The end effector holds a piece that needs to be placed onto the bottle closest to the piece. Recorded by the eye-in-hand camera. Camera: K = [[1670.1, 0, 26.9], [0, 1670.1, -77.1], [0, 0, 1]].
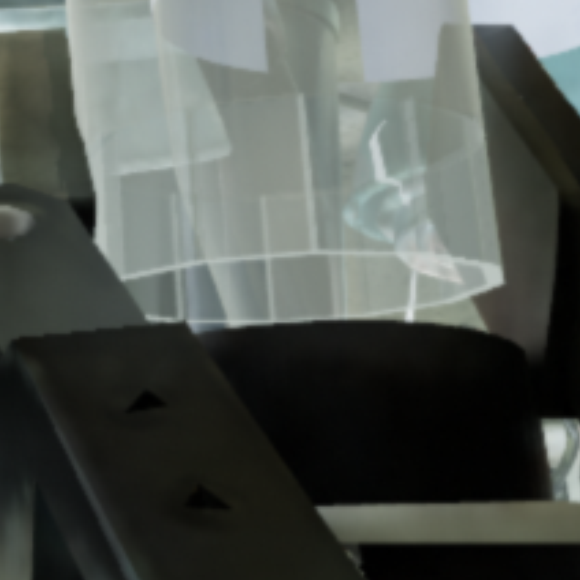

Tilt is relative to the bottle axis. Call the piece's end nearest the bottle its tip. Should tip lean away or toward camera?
toward

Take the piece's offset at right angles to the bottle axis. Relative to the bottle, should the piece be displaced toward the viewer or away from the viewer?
Toward the viewer

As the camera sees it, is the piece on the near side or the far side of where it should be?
the far side
